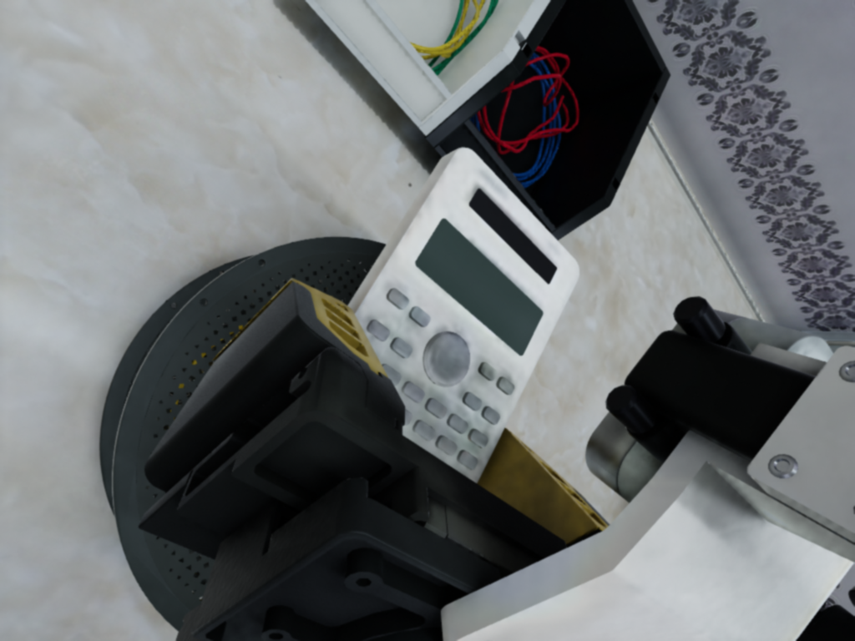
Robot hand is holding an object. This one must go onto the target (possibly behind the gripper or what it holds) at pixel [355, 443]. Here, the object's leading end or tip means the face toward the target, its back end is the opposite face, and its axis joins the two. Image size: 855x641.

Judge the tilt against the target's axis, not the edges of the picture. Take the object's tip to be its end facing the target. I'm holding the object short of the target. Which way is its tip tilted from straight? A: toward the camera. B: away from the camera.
B

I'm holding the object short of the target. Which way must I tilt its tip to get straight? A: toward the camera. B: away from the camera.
A

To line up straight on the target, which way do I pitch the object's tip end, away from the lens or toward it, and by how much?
Toward the lens, 5°

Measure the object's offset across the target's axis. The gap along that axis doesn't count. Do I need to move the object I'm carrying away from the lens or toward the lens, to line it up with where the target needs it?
I need to move it away from the lens.

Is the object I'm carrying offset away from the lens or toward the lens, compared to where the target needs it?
It's offset toward the lens.

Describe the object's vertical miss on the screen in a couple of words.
Too far up

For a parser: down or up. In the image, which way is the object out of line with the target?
up

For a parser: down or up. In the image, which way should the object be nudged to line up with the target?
down
